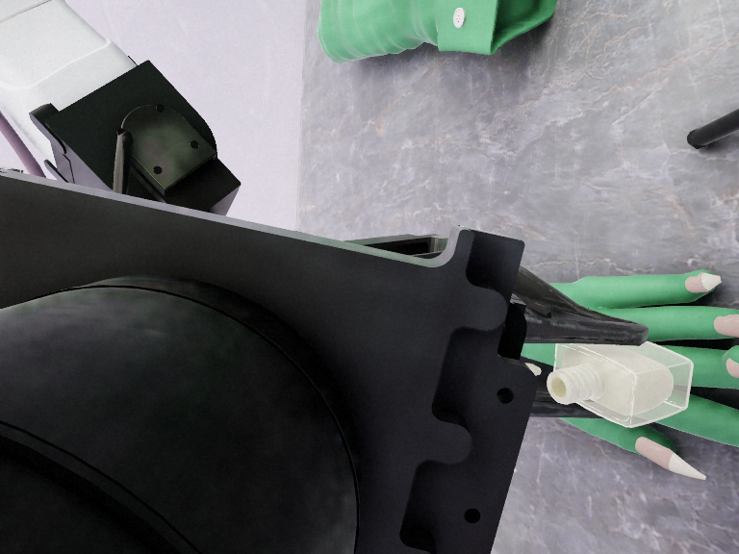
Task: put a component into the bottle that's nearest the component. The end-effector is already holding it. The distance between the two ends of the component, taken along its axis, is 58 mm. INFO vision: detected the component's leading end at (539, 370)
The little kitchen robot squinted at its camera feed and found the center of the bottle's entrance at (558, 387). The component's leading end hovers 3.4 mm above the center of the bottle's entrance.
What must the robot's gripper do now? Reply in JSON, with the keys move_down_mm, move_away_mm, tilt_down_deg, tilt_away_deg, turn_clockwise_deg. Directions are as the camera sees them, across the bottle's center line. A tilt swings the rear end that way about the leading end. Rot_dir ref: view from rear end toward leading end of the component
{"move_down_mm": 6.3, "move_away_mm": -3.3, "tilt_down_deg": 13, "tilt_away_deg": -2, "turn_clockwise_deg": 0}
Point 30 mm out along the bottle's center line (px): (484, 399)
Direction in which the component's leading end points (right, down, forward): [0.93, 0.17, 0.32]
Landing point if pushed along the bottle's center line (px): (546, 369)
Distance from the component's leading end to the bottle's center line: 7 mm
